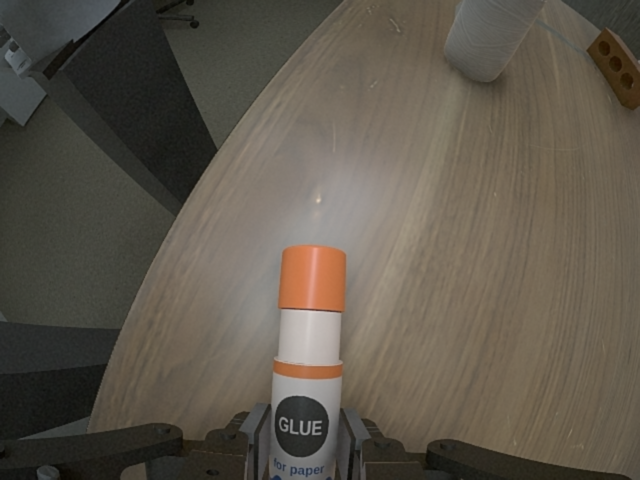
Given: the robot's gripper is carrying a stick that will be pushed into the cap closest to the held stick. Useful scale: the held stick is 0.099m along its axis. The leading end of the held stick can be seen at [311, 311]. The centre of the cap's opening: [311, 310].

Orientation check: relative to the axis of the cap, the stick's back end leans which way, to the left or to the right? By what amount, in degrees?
0 deg
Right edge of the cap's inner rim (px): [341, 311]
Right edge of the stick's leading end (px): [341, 313]
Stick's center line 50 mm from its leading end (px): [304, 427]
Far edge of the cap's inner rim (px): [311, 311]
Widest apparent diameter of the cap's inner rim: 60 px
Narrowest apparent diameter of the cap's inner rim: 2 px
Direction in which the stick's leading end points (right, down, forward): [0.06, -0.96, 0.27]
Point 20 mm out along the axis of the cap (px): [308, 357]
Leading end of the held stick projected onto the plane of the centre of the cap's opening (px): [311, 310]
